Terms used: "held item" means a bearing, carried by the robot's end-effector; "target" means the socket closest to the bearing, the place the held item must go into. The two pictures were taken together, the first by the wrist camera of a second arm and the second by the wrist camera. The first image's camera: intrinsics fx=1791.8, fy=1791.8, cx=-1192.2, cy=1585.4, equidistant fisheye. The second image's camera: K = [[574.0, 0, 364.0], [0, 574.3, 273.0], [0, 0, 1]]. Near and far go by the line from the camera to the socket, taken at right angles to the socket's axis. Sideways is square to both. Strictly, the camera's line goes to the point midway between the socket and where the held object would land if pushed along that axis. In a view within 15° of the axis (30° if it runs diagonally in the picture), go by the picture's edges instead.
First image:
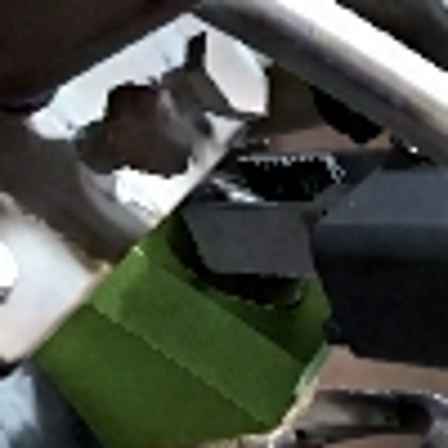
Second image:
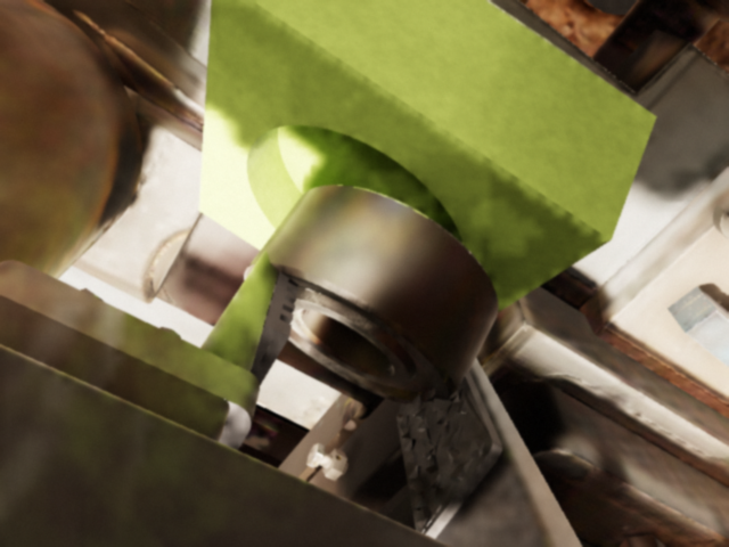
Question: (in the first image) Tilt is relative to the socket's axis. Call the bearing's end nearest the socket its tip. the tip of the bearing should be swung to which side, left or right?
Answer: left
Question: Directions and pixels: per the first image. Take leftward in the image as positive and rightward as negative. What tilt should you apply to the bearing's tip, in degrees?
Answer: 4°
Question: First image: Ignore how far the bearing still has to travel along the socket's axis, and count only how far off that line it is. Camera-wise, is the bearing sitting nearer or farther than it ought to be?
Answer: nearer
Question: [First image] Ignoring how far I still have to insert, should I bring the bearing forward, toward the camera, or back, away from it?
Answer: I should bring it back.
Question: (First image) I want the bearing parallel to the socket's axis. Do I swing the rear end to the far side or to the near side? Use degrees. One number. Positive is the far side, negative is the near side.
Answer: -1
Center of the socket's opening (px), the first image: (237, 252)
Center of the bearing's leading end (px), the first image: (232, 261)
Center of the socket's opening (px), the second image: (351, 225)
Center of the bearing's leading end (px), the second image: (393, 263)
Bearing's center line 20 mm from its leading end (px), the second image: (348, 336)
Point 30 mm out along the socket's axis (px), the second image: (279, 332)
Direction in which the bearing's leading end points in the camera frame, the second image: [0.50, -0.77, 0.40]
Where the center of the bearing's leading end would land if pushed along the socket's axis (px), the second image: (399, 253)
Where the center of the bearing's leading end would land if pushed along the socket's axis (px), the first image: (230, 267)
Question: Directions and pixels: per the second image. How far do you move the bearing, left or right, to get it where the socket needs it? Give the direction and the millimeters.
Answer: 12.5 mm left
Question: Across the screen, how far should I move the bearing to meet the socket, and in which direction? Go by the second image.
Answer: 12.5 mm to the left
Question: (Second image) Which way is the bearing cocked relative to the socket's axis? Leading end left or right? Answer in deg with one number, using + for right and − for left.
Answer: 1
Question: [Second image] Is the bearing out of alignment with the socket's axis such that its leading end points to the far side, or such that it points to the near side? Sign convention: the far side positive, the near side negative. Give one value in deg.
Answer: -4
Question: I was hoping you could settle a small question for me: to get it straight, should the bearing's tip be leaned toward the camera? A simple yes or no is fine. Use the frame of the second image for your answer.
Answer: No
